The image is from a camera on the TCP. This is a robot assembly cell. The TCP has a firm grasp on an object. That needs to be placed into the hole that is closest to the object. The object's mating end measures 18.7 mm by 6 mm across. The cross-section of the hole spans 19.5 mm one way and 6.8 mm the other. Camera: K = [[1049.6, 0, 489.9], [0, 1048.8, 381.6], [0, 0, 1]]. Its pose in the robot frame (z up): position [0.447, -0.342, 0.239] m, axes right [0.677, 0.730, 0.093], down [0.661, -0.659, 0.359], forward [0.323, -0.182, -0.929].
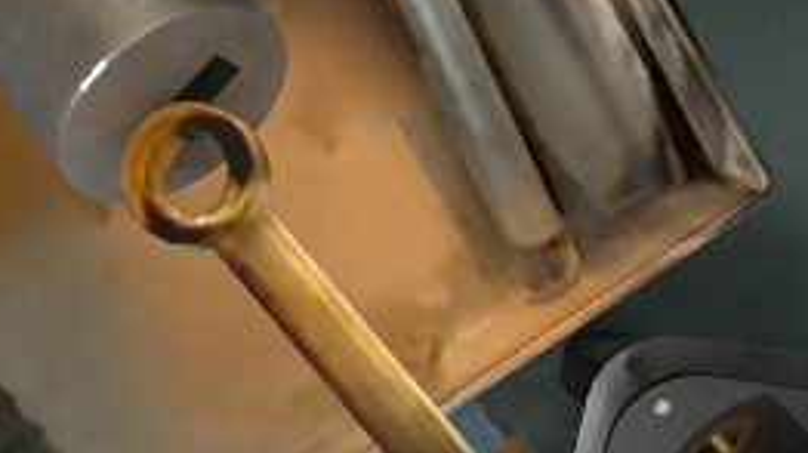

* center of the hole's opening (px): (181, 111)
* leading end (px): (154, 126)
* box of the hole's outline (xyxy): [119, 53, 241, 166]
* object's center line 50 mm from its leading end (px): (389, 405)
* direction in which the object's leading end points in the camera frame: [-0.65, -0.75, 0.12]
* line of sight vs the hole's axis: 57.1 degrees
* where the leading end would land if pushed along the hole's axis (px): (149, 121)
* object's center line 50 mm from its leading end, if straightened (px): (377, 405)

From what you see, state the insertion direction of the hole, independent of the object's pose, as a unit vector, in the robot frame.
[-0.86, 0.00, -0.52]

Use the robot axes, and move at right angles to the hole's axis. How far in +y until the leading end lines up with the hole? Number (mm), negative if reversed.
+3.3

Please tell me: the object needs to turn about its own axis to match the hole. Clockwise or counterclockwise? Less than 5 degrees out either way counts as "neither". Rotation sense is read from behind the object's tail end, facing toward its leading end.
neither

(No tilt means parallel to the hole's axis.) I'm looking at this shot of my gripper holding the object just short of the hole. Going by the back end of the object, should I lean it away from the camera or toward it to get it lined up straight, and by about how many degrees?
Toward the camera, 4.6°

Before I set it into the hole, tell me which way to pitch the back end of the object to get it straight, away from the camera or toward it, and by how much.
Toward the camera by 4.6°

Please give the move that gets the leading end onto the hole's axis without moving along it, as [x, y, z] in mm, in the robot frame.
[2.0, 3.3, -3.3]

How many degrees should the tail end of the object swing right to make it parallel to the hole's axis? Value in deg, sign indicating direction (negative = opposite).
-1.3

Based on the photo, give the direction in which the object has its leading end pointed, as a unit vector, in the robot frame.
[-0.90, 0.00, -0.44]

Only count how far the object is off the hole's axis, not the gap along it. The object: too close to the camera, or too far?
Too close

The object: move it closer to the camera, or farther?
Farther
